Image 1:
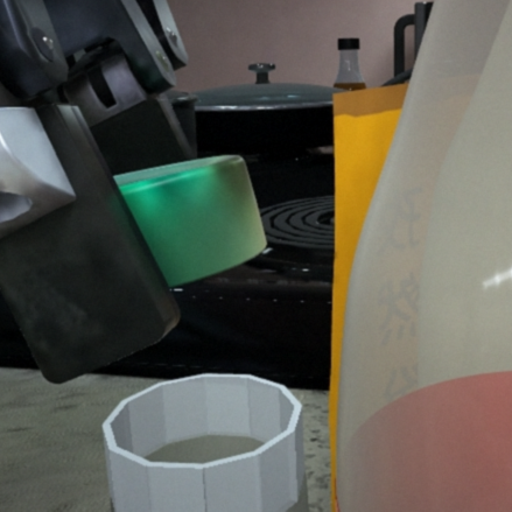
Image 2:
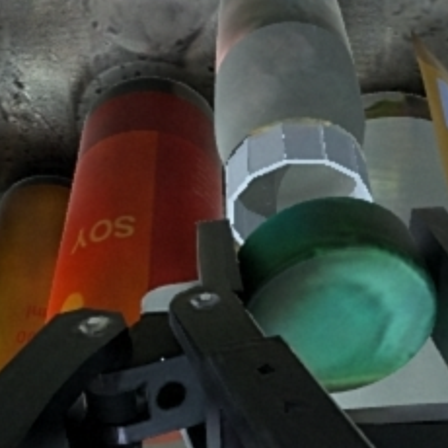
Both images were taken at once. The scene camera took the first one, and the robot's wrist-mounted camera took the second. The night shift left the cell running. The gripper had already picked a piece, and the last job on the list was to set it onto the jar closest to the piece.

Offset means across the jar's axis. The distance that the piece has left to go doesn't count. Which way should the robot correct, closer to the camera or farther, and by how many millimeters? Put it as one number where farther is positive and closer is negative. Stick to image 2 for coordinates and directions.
+7 mm
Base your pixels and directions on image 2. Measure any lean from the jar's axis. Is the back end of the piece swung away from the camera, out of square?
No
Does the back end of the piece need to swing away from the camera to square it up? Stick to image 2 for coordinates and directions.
Yes
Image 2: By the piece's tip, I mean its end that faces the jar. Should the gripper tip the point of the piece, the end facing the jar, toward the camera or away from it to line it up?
Toward the camera
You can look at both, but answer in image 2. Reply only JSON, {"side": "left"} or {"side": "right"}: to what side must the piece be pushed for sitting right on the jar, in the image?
{"side": "left"}
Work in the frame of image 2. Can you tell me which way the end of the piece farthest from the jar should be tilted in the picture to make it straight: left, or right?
Left
